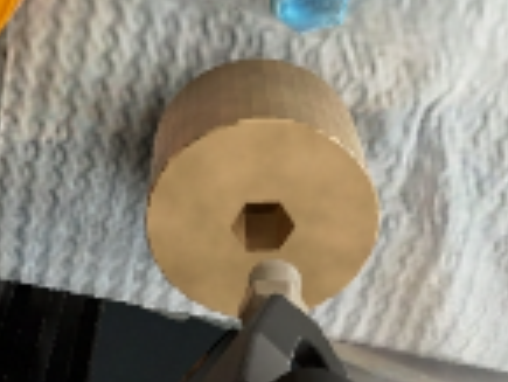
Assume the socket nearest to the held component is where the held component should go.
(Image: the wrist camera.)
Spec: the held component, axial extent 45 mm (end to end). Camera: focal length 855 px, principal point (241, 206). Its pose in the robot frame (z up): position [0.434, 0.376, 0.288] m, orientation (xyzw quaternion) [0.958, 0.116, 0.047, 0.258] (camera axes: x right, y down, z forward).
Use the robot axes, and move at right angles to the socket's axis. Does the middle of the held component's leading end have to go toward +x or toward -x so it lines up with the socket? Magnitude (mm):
-x, 3.5 mm
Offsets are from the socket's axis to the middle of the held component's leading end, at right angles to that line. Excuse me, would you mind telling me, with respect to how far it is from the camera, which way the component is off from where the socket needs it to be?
Too far from the camera
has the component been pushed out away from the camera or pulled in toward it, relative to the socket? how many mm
pushed out away from the camera, 5.8 mm
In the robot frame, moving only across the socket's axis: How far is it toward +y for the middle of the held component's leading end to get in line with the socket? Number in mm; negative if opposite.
4.9
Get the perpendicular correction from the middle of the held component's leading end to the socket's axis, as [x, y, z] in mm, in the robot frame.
[-3.5, 4.9, 0.0]
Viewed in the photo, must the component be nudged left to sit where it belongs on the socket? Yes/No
Yes
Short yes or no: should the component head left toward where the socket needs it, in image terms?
Yes
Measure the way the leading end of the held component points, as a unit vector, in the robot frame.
[0.11, -0.02, -0.99]
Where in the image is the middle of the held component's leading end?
(274, 280)
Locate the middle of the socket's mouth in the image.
(262, 226)
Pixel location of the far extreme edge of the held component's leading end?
(276, 302)
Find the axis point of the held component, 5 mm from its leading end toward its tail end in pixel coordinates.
(273, 291)
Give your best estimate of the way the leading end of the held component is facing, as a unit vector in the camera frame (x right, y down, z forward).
[0.07, -0.46, 0.88]
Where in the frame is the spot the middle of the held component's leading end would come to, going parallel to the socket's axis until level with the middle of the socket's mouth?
(270, 244)
